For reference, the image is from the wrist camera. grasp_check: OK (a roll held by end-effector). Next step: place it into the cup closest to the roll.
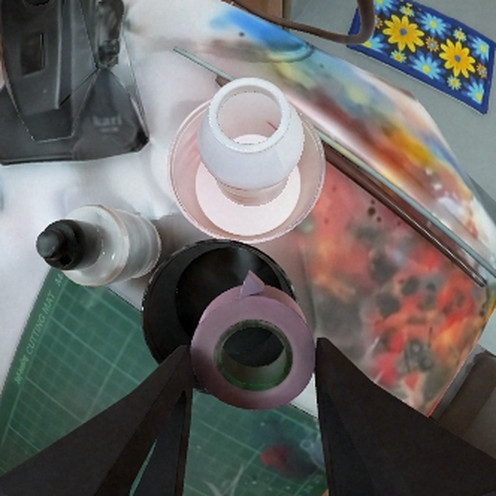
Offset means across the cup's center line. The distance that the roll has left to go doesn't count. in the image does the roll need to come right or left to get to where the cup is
left

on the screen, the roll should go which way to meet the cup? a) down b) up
b

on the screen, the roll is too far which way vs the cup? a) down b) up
a

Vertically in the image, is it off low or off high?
Low

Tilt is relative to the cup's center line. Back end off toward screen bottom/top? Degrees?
Toward screen bottom, 4°

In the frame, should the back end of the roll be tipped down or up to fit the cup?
up

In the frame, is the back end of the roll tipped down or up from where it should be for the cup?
down
